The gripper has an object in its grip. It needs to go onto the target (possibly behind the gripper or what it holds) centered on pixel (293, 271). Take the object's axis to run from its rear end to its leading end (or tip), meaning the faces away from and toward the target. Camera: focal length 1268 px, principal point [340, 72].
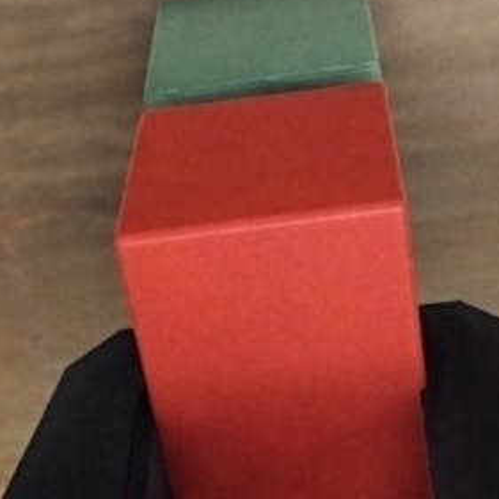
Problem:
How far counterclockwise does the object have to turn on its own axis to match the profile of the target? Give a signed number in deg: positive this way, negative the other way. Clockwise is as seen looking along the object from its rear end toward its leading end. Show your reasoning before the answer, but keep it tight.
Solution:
Across its leading end, its midline runs from [181, 311] to [407, 282]
Matched to the target, that would run from [181, 311] to [407, 282]
So it's rolled about 0°
Answer: 0
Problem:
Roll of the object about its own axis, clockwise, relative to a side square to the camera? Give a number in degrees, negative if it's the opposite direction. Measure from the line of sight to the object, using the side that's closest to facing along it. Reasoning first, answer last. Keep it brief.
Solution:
Across its leading end, its midline runs from [181, 311] to [407, 282]
Square to the camera, that would run from [180, 300] to [407, 293]
So it's rolled about 7° counterclockwise
Answer: -7
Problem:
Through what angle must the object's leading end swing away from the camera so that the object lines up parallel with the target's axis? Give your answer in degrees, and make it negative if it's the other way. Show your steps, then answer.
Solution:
Leading end at [294, 297]
20 mm back along its center line: [296, 395]
If it were straight, that would be at [299, 400]
The difference has a component of 5.4 px towards the camera
At about 6.61 px/mm, that's 5.4 / 6.61 = 0.8 mm
Its rear end leans asin(0.8 / 20) = 2° that way, so its leading end points away from the camera
Answer: -2
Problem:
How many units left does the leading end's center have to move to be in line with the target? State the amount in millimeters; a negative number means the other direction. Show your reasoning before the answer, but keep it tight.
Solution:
Leading end at [294, 297], target at [293, 271]
Gap along the axis ≈ 5.7 mm
Pushed straight on, it lands at [293, 271]
Its miss has a component of 0.6 px left
Scale that way ≈ 7.39 px/mm
Offset = 0.6 / 7.39 = 0.1 mm
Answer: -0.1
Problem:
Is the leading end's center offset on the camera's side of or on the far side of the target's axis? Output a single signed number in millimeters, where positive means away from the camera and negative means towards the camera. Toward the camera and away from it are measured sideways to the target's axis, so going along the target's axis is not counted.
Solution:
0.0
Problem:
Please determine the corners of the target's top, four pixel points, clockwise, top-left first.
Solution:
[139, 93], [382, 60], [426, 423], [218, 451]
